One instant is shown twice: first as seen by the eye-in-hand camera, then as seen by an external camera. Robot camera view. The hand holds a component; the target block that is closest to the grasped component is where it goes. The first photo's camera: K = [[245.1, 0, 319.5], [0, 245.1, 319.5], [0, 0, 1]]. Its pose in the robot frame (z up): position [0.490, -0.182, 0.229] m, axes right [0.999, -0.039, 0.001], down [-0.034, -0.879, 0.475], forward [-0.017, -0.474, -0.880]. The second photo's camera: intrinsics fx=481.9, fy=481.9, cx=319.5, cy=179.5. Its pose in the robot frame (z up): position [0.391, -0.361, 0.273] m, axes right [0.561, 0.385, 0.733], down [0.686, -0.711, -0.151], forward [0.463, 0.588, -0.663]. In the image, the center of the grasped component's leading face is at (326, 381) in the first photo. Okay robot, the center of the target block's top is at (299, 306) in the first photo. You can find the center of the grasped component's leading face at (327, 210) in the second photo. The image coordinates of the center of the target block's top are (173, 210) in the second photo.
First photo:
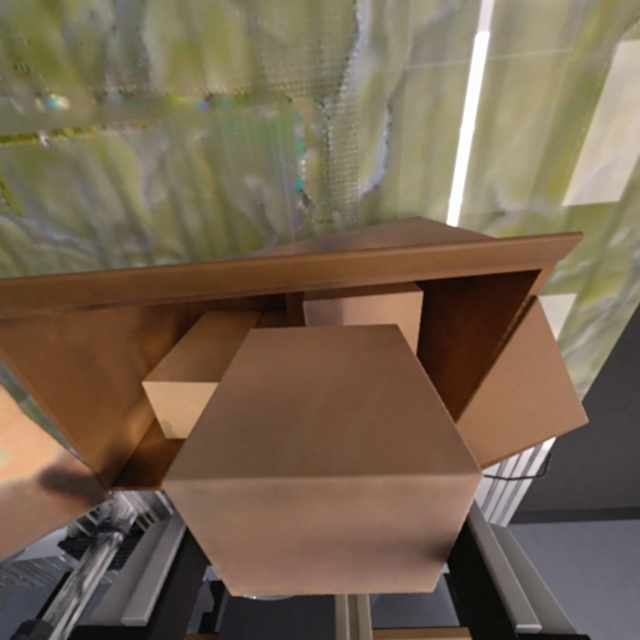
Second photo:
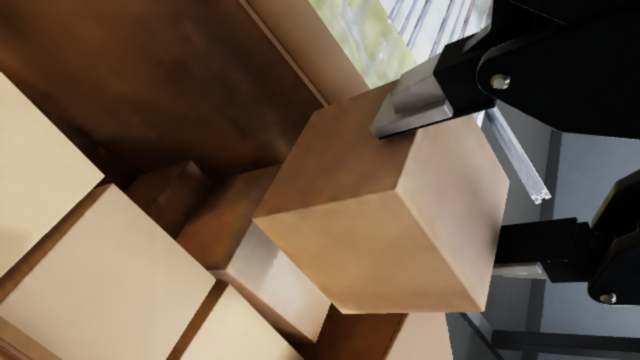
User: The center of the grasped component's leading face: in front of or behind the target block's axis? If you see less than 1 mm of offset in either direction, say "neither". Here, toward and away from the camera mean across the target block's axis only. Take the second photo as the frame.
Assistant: behind
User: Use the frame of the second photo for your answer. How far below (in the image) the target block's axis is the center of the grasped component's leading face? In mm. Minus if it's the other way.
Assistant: +11.7
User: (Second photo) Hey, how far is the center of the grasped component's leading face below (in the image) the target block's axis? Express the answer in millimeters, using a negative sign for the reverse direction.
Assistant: +11.7
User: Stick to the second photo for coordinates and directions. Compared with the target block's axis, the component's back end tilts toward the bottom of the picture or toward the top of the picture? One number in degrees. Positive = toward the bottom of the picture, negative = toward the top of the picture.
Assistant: -0.1
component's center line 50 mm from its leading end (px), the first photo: (331, 514)
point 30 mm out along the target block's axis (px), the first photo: (296, 325)
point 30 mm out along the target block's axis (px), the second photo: (208, 203)
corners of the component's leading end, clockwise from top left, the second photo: (313, 110), (385, 206), (342, 314), (248, 217)
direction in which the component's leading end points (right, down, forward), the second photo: [-0.74, 0.15, 0.66]
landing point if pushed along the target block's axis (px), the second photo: (202, 229)
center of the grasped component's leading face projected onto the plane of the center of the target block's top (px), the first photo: (323, 301)
